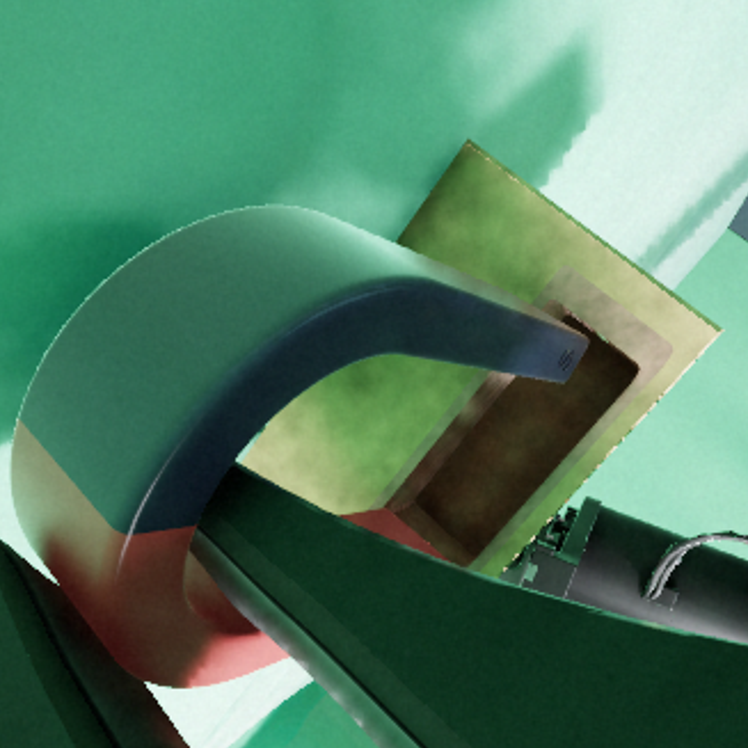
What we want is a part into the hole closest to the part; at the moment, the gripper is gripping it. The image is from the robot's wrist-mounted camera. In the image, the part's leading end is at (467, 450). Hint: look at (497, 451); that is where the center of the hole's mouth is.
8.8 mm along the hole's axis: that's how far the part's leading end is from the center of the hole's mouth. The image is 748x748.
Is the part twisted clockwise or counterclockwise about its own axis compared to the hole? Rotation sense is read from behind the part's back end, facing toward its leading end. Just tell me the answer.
counterclockwise
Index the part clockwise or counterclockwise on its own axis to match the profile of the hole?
clockwise
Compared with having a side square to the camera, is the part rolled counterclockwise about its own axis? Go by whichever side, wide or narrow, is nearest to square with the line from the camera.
no
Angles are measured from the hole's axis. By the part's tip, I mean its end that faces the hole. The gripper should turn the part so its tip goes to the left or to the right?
So the tip goes to the left.
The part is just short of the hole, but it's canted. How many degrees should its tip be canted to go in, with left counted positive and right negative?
+14°
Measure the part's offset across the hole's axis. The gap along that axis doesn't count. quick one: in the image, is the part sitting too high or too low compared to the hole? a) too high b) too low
a
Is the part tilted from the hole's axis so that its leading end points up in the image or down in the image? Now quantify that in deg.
down, 3°
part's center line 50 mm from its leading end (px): (287, 458)
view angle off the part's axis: 28°
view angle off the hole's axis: 13°
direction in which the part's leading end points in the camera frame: [0.55, -0.03, 0.83]
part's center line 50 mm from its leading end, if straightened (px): (367, 487)
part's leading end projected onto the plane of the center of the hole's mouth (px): (478, 447)
